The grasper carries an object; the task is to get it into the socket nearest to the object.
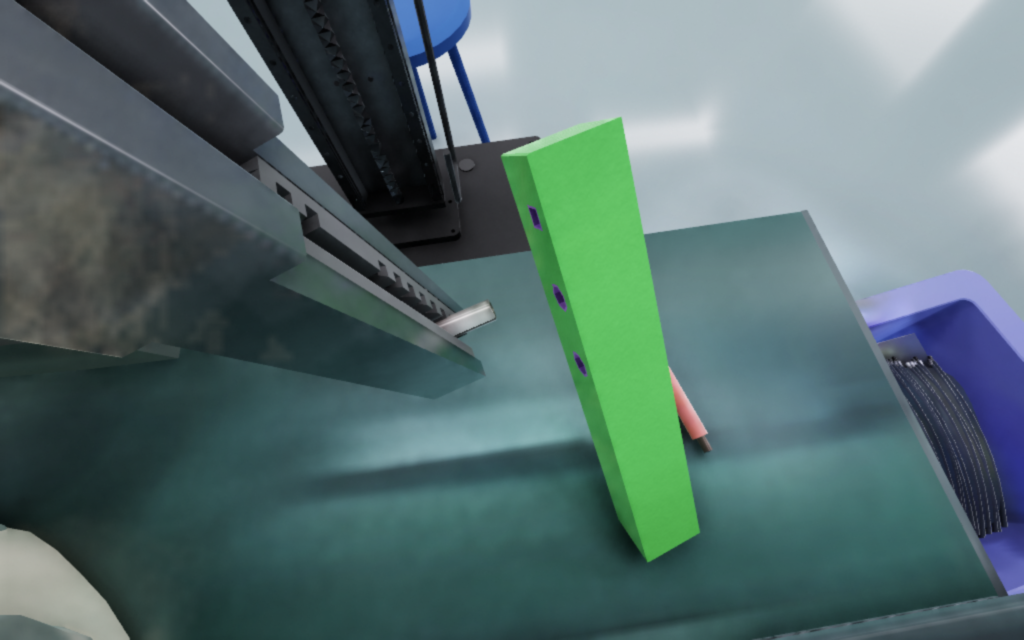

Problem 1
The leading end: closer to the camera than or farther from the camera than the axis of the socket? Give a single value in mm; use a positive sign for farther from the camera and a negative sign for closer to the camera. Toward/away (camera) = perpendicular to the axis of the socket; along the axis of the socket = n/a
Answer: -1
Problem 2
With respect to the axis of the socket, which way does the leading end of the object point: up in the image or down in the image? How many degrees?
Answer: down, 1 deg
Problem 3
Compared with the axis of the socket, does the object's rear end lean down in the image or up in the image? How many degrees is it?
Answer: up, 1 deg
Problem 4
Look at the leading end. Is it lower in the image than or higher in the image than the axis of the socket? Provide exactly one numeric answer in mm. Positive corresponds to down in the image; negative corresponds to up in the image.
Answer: -3
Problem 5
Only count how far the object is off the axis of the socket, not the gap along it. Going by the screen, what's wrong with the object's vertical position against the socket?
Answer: It's high
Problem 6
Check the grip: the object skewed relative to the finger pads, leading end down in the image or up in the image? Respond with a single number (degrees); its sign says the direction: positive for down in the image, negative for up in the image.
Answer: 0
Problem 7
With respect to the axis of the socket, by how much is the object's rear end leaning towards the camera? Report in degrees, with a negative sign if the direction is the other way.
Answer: -11
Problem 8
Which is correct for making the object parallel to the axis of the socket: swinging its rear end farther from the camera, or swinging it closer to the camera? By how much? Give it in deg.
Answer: closer, 11 deg
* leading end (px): (492, 309)
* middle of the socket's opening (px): (559, 297)
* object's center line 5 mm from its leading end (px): (468, 319)
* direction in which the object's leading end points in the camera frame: [0.92, -0.39, -0.06]
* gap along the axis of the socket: 13 mm
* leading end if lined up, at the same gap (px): (499, 325)
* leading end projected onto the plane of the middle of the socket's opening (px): (553, 281)
